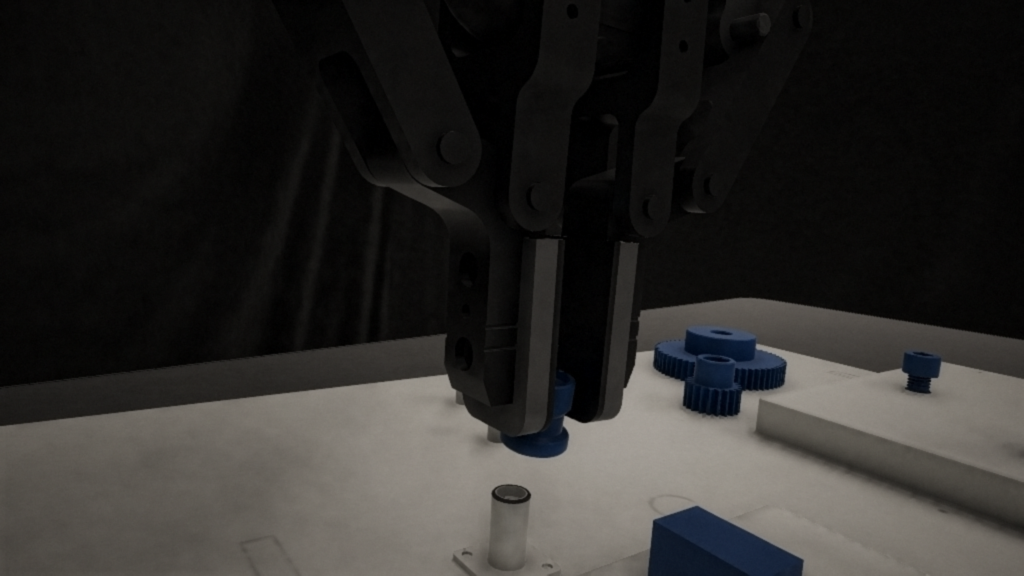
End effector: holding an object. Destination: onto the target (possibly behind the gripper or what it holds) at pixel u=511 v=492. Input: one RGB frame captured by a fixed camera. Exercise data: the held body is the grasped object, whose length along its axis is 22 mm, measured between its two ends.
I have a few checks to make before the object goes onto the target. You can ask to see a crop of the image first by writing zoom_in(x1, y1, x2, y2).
zoom_in(460, 370, 600, 510)
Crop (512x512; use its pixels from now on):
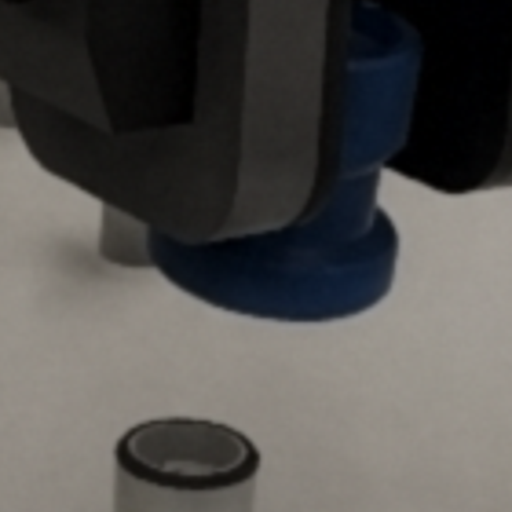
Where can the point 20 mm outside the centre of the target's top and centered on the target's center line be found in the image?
(210, 113)
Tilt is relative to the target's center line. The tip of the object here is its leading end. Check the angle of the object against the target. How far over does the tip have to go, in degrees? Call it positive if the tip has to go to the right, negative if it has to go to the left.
+4°
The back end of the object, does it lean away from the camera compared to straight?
No
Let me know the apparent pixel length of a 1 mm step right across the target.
17.3
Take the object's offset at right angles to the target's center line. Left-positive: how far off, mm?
-3.9 mm
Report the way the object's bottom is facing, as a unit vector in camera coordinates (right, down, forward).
[-0.13, 0.97, 0.20]
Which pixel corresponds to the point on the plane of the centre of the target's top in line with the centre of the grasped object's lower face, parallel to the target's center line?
(254, 454)
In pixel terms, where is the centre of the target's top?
(187, 447)
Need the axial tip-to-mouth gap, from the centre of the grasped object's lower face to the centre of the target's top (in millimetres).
11.3 mm
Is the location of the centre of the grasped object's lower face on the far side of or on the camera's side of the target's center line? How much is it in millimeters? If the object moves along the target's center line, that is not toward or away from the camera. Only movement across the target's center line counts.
Camera's side, 0.2 mm
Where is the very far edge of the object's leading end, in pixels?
(270, 216)
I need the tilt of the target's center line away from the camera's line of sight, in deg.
65 deg
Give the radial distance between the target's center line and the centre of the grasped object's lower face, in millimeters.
3.9 mm
